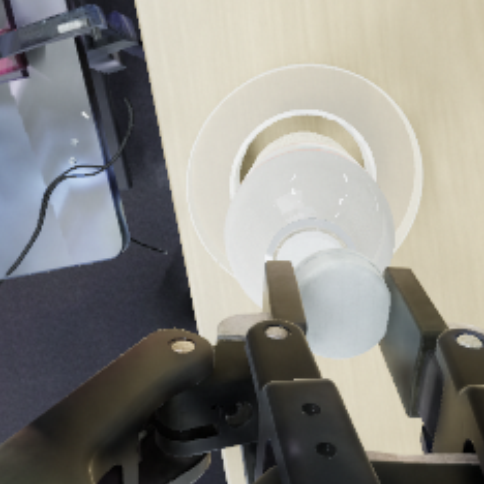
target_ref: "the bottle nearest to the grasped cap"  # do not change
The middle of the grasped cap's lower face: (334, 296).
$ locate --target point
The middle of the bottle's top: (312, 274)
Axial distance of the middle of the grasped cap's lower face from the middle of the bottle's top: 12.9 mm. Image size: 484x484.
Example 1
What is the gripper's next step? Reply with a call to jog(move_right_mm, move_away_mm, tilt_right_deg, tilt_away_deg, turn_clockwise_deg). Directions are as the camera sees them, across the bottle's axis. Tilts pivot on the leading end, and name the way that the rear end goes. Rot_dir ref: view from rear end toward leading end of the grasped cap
jog(-5.2, -3.3, -4, -5, 0)

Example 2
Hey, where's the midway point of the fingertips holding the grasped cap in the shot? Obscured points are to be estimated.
(334, 296)

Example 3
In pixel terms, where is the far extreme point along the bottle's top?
(318, 310)

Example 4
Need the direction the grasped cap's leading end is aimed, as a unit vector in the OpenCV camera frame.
[-0.01, -0.27, 0.96]

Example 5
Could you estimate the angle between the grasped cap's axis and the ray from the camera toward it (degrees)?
24.1°

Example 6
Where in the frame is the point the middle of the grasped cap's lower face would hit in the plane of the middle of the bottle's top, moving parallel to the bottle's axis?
(331, 282)

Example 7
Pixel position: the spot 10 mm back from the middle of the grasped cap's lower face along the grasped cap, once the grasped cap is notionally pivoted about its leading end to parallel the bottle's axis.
(337, 308)
